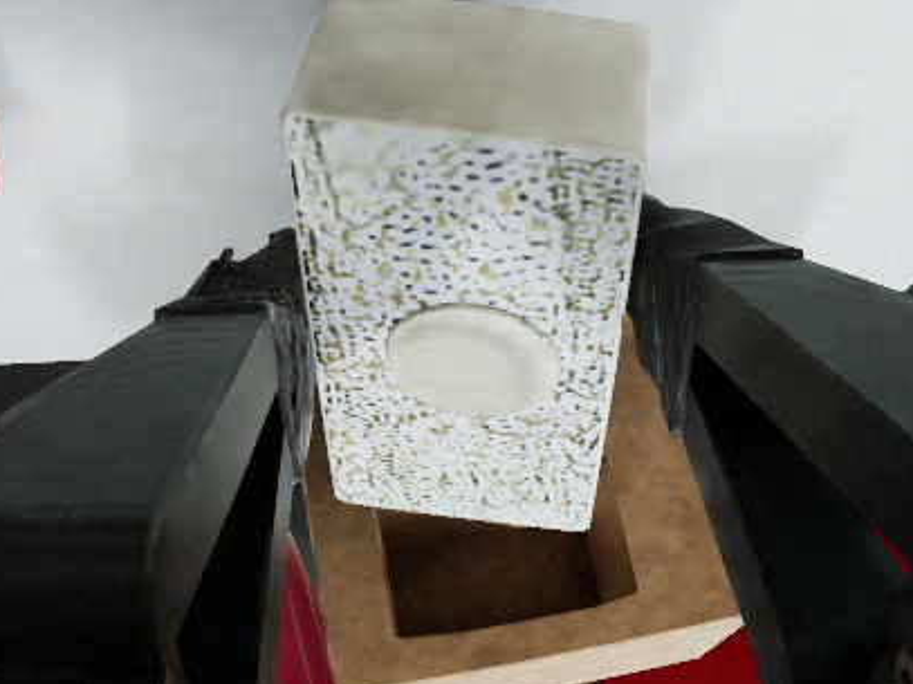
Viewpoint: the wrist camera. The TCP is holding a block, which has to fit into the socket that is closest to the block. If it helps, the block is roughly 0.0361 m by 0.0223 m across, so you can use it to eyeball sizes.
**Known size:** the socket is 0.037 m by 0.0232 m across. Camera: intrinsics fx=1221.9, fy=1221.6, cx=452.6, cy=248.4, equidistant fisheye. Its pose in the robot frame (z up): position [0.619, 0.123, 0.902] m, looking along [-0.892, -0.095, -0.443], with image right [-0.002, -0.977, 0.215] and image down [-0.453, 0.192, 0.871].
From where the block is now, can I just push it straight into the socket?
Not yet. Tilt the block's rear end 16° toward the bottom of the picture, pivoting on its leading end. Twist it 19° anticlockwise, as seen from its rear end. Shift the block 5 mm to the right and 11 mm toward the bottom of the picture. Then guide it straight in.
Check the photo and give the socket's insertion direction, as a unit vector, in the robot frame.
[-1.00, 0.00, 0.00]
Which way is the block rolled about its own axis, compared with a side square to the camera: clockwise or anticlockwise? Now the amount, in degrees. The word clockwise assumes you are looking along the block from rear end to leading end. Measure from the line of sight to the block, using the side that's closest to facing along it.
clockwise, 8°
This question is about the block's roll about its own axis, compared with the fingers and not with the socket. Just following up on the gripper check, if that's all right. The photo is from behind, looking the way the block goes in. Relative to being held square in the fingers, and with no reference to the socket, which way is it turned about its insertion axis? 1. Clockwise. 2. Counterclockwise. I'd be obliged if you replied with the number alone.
1
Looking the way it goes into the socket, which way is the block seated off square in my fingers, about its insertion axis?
Clockwise
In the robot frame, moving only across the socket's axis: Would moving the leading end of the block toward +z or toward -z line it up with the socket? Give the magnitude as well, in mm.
+z, 12 mm
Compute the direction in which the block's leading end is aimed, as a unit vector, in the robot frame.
[-0.96, 0.05, 0.27]
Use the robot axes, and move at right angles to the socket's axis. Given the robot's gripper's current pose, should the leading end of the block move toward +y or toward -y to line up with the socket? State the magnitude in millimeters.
-y, 2 mm
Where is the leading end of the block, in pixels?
(471, 455)
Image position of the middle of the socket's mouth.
(503, 548)
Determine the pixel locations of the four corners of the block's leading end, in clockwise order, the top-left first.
(364, 382), (600, 409), (588, 534), (334, 502)
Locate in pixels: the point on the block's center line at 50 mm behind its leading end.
(473, 214)
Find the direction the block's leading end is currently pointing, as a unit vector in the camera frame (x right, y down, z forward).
[0.01, 0.68, 0.73]
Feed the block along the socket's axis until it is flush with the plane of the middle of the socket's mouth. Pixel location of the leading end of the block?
(470, 477)
